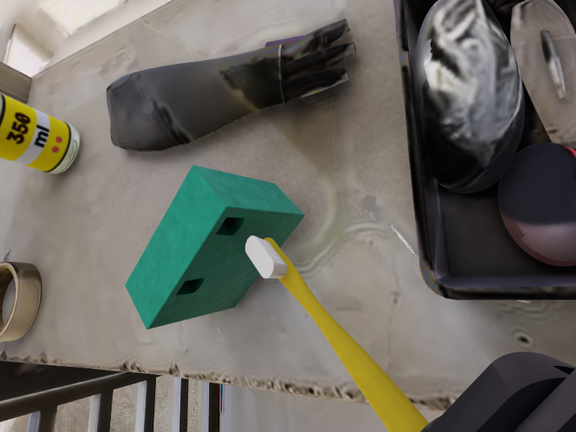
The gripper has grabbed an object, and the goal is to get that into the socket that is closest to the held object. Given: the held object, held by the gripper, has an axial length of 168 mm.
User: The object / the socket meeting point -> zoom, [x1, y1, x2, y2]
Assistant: [200, 180, 340, 320]
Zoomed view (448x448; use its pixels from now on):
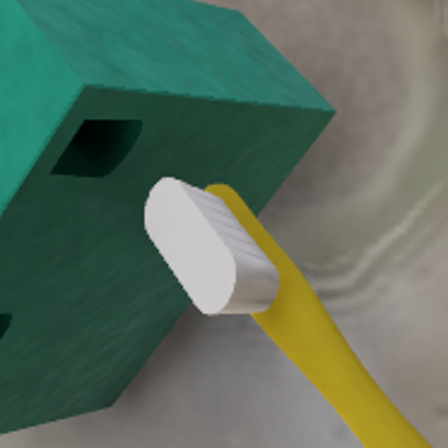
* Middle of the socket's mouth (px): x=99, y=148
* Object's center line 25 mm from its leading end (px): x=247, y=284
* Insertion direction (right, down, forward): [-0.60, -0.65, 0.46]
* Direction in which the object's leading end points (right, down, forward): [-0.48, -0.50, 0.72]
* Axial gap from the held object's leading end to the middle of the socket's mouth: 17 mm
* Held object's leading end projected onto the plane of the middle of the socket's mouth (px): x=127, y=129

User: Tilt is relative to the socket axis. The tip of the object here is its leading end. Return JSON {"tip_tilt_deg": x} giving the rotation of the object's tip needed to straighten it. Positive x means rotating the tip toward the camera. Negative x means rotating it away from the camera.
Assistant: {"tip_tilt_deg": 19}

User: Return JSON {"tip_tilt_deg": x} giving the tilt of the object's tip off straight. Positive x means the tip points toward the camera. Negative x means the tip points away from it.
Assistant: {"tip_tilt_deg": -19}

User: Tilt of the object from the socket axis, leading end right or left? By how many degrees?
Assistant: 2° right

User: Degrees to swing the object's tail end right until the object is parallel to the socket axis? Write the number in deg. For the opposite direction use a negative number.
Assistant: 2

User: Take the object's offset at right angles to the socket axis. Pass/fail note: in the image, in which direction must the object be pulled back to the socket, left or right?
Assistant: Left
